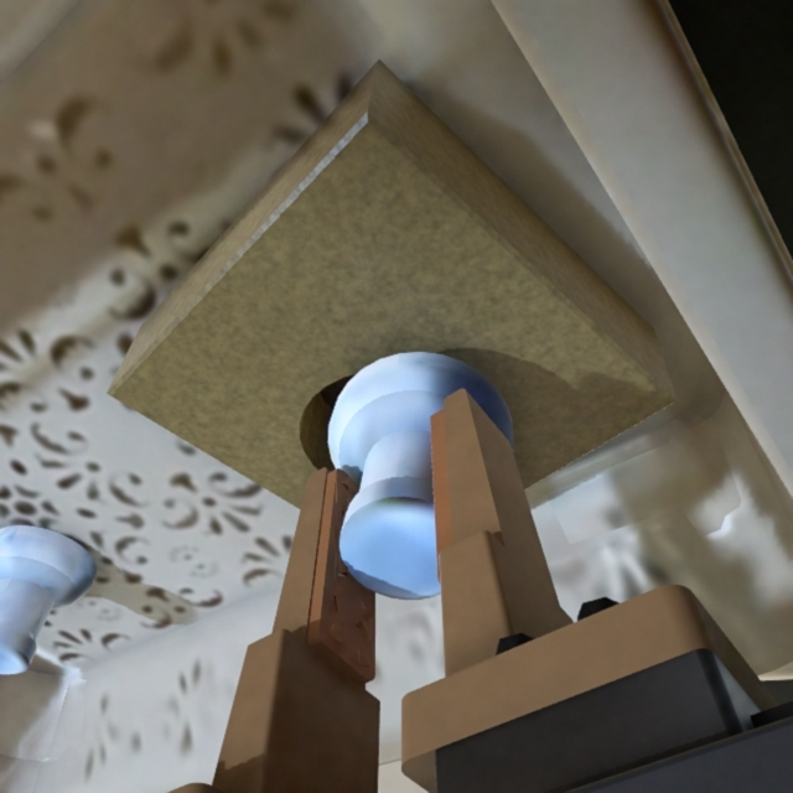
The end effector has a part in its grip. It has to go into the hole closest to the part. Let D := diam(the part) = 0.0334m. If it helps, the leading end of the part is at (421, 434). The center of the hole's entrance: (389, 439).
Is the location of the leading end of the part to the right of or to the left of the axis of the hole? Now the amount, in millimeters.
6.3 mm right

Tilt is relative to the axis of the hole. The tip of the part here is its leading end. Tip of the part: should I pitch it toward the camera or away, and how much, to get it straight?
Toward, 14°

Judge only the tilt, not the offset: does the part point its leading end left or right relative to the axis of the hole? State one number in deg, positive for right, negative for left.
3

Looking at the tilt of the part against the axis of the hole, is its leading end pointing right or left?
Right

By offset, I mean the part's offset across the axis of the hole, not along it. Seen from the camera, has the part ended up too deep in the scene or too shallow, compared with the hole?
Too shallow

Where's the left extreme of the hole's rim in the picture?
(299, 433)

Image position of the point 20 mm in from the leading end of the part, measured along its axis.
(412, 498)

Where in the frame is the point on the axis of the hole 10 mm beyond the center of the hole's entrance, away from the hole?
(385, 475)

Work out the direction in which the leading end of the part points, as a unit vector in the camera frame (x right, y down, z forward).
[0.10, -0.47, 0.88]

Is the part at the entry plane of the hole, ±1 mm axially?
No

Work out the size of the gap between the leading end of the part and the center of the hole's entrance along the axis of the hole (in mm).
11.6

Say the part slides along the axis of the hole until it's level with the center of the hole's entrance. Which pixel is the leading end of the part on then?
(423, 392)
